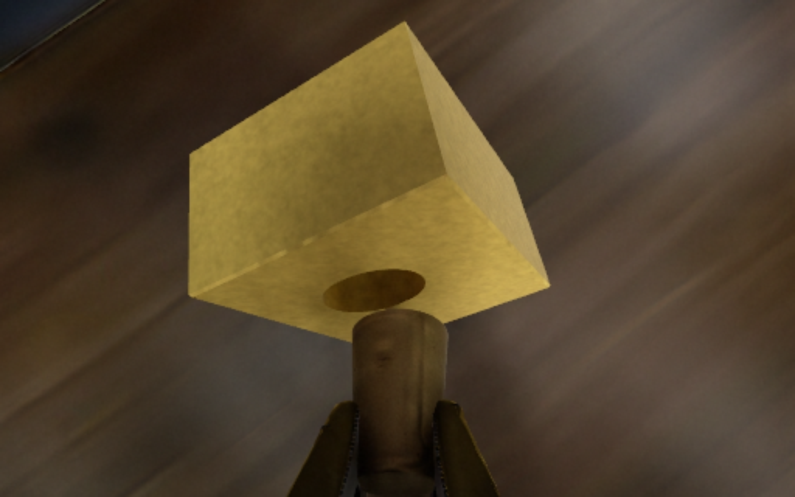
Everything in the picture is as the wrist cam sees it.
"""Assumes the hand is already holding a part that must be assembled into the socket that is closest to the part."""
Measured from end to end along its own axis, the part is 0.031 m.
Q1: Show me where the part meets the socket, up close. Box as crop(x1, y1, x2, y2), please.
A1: crop(270, 177, 590, 497)
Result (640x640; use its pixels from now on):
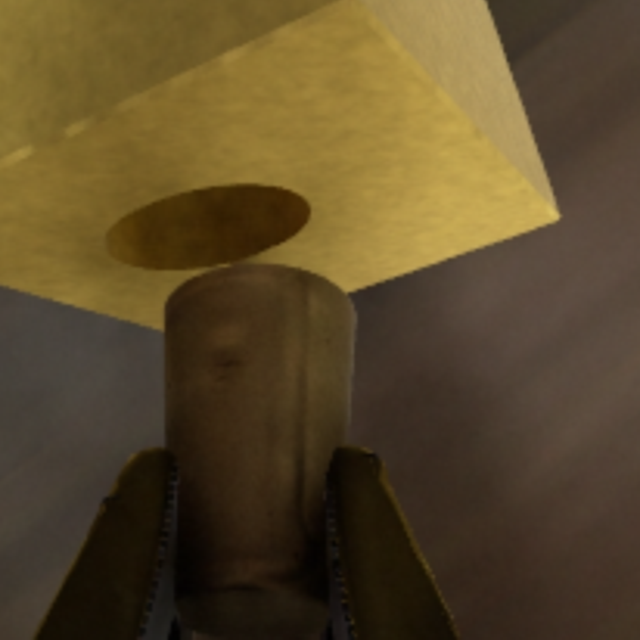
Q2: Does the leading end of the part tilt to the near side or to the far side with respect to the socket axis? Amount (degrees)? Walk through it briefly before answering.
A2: If it were straight, the part would be seen about 73° from end-on
It's seen about 58° from end-on
Its tail end leans 73 - 58 = 15° to the near side, so its leading end points to the far side
=> 15° to the far side
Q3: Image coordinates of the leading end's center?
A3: (260, 315)
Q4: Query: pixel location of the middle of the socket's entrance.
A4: (208, 230)
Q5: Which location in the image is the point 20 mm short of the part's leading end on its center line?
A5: (255, 496)
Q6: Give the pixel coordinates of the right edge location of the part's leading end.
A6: (356, 313)
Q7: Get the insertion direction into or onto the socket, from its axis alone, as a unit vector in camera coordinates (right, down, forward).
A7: [-0.18, -0.88, 0.44]
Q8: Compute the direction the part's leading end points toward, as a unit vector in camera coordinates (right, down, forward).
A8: [0.02, -0.75, 0.66]
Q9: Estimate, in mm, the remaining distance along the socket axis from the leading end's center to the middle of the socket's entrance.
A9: 10.8 mm
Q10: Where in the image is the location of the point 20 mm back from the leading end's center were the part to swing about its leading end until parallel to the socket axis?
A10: (296, 506)
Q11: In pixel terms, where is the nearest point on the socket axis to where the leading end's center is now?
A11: (224, 321)
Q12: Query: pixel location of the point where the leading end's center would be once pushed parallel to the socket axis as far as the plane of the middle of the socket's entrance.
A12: (242, 225)
